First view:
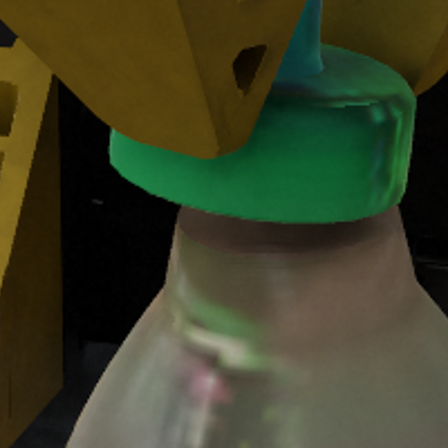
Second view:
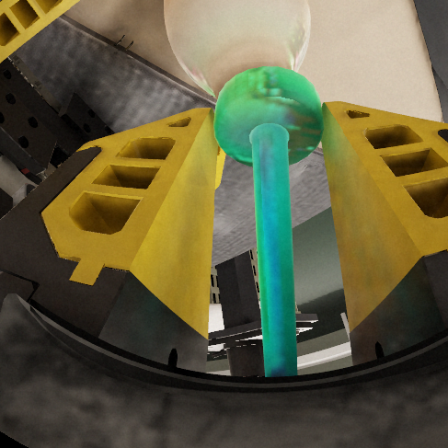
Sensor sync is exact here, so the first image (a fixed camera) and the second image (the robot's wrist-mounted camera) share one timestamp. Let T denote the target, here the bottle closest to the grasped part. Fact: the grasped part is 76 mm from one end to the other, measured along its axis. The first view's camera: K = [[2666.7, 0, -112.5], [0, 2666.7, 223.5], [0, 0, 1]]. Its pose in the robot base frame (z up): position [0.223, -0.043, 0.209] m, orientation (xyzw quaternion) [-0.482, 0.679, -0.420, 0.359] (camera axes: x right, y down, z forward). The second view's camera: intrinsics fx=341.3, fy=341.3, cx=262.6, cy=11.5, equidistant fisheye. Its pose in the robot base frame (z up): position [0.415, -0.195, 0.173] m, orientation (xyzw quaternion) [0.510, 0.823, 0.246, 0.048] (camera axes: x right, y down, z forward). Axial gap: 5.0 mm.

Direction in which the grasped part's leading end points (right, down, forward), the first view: [-0.09, 0.94, 0.32]

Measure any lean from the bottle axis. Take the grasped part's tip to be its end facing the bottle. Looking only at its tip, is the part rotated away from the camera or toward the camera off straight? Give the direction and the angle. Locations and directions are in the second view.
Away from the camera, 5.8°

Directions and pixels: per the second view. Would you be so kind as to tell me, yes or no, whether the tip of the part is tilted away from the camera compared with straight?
Yes
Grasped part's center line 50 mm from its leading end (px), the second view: (272, 259)
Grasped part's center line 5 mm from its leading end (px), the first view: (261, 133)
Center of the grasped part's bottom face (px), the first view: (254, 177)
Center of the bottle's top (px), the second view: (255, 94)
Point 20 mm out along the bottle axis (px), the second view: (267, 141)

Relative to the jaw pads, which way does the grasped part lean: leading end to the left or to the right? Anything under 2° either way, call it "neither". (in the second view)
neither
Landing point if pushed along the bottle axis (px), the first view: (256, 220)
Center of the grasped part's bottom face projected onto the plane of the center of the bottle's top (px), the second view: (265, 97)
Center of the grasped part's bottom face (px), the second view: (268, 108)

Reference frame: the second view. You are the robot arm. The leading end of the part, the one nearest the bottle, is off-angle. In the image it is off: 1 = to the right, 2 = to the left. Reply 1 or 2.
1

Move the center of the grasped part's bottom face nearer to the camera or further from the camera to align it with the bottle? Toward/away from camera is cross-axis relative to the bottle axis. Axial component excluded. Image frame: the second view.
Nearer
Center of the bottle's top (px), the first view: (287, 214)
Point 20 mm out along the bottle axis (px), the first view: (283, 41)

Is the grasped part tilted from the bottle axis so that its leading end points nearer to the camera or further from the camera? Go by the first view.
Nearer

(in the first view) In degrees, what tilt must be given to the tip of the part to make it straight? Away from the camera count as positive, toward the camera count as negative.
+5.1°
